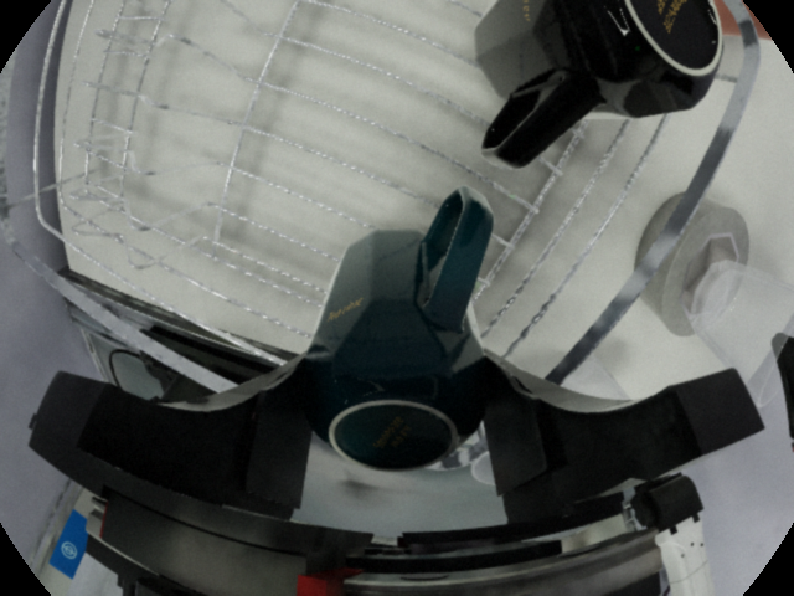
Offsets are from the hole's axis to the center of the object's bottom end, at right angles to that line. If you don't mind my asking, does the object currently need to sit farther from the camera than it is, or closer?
farther

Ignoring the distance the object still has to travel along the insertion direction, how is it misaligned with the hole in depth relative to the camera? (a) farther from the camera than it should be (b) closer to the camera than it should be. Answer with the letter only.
b

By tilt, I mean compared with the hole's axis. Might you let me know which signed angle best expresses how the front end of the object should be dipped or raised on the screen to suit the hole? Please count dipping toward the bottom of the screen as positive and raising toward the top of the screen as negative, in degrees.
-7°

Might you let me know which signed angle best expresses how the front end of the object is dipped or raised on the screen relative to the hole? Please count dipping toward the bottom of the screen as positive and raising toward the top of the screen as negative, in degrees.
+7°

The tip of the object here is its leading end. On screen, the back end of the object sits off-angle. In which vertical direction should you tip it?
Down

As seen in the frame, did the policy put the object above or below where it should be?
Below

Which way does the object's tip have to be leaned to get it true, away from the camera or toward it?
Away

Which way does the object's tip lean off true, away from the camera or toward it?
Toward

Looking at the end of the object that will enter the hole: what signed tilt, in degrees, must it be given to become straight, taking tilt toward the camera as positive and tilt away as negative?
-3°
